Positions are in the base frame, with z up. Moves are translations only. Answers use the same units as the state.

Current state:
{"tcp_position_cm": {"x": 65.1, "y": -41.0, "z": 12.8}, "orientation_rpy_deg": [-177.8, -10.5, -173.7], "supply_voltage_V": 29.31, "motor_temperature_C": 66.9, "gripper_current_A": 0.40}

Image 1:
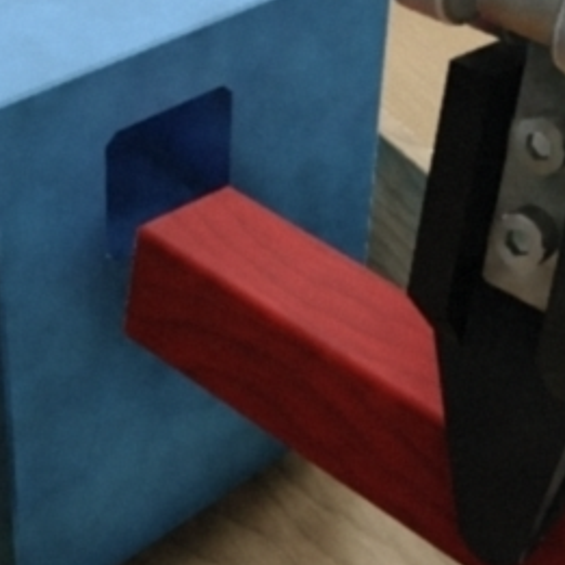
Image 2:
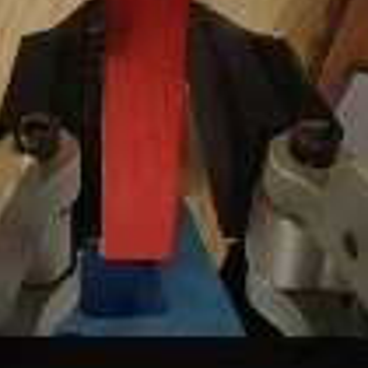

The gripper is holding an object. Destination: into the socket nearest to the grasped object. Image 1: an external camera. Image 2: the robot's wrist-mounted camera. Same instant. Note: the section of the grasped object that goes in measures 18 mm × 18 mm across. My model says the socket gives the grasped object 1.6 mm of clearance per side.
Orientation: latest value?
[-177.8, -10.5, -173.7]
